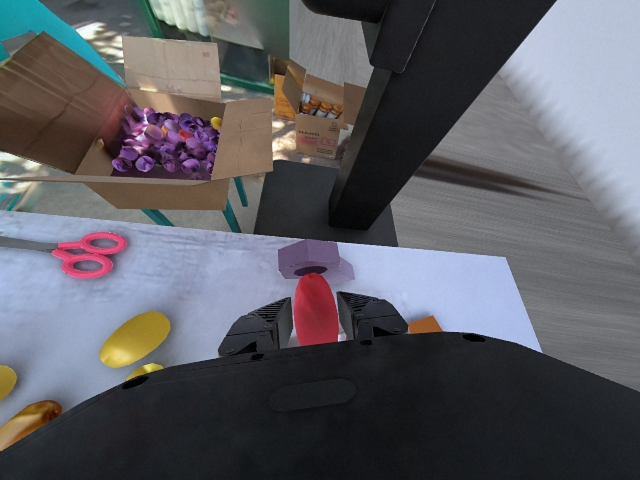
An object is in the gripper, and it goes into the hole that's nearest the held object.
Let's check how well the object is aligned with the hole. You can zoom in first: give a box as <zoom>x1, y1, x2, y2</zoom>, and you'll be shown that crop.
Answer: <zoom>250, 240, 370, 360</zoom>
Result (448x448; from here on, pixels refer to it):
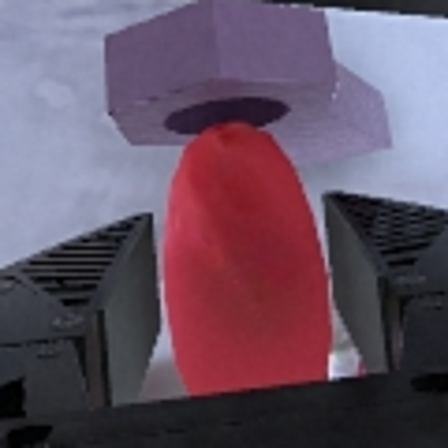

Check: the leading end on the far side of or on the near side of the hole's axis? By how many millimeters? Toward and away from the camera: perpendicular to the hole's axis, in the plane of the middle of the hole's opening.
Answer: Can't tell exactly from this view: probably between 16.0 mm to the near side and 0.0 mm. A closer look or another angle would help.
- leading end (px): (226, 126)
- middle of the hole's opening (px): (226, 117)
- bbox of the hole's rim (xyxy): [162, 97, 290, 135]
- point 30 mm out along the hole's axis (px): (239, 232)
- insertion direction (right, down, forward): [-0.13, -0.90, 0.42]
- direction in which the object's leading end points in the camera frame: [-0.14, -0.89, 0.42]
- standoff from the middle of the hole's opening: 3.9 mm
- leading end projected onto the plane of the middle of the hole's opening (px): (225, 111)
